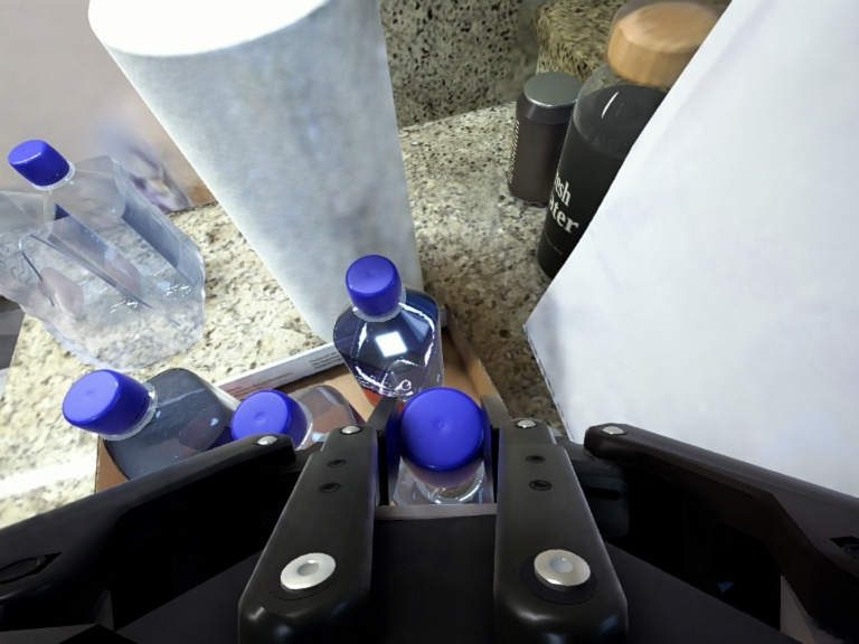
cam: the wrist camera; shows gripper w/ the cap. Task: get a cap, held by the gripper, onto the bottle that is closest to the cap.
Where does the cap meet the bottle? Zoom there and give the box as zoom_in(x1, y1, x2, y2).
zoom_in(350, 390, 470, 510)
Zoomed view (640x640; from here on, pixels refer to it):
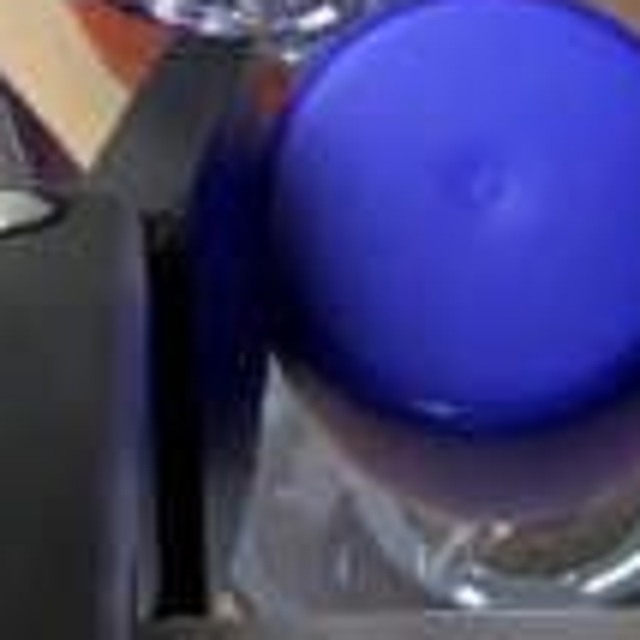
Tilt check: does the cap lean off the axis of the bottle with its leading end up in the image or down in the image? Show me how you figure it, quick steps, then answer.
Leading end at [499, 305]
20 mm back along its center line: [487, 198]
If it were straight, that would be at [483, 239]
The difference has a component of 41.2 px up in the image
At about 16.76 px/mm, that's 41.2 / 16.76 = 2.5 mm
Its back end leans asin(2.5 / 20) = 7° that way, so its leading end points down in the image
Final answer: down
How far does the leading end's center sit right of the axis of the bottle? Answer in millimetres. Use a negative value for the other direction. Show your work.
Leading end at [499, 305], bottle at [517, 379]
Gap along the axis ≈ 30.0 mm
Pushed straight on, it lands at [516, 379]
Its miss has a component of 1.1 px left
Scale that way ≈ 12.4 px/mm
Offset = 1.1 / 12.4 = 0.1 mm
Final answer: -0.1
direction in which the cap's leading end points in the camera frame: [0.06, 0.58, 0.81]
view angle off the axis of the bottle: 9°
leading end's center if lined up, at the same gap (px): [500, 304]
